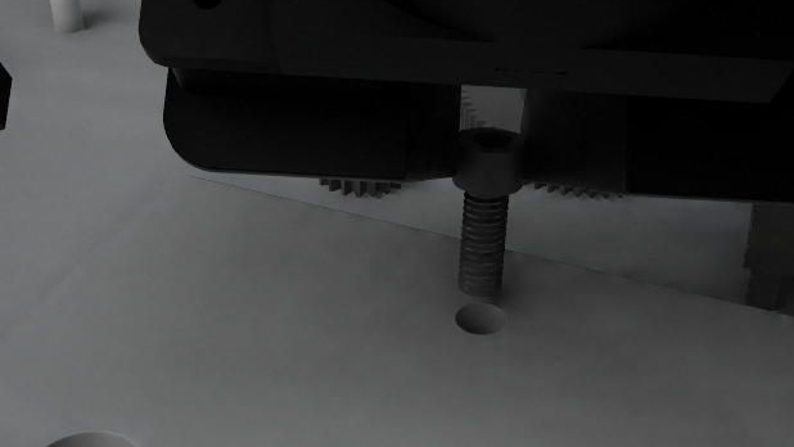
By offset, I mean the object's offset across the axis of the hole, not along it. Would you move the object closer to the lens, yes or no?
Yes
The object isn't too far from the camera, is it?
Yes, it is.
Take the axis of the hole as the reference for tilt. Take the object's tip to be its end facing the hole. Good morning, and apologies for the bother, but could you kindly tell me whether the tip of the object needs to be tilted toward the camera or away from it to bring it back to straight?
Away
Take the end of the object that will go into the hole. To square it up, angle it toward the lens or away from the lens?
Away from the lens
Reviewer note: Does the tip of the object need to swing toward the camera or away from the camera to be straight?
The tip needs to swing 8.7° away from the camera.
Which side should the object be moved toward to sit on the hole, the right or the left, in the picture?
right
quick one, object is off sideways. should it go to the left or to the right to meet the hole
to the right
